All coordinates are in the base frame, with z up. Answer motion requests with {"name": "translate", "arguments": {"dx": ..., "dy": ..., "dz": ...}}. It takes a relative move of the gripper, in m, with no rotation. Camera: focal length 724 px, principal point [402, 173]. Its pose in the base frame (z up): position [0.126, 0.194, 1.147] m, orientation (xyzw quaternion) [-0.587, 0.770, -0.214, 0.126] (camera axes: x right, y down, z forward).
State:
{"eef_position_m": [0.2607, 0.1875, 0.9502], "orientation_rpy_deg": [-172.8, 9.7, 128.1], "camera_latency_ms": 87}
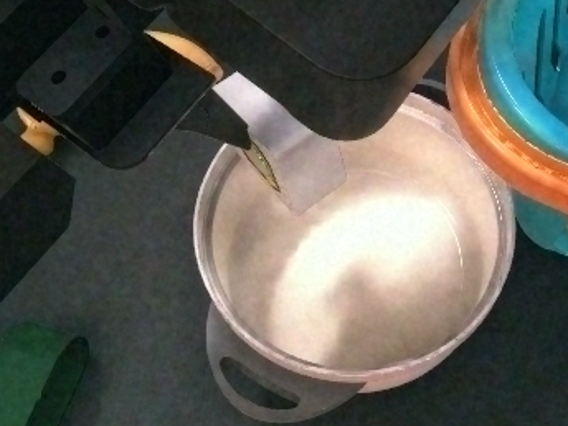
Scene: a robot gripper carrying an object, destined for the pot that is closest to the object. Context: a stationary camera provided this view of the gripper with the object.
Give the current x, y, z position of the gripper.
[0.2607, 0.1875, 0.9502]
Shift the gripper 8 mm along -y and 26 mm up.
{"name": "translate", "arguments": {"dx": 0.0000, "dy": -0.0080, "dz": 0.0260}}
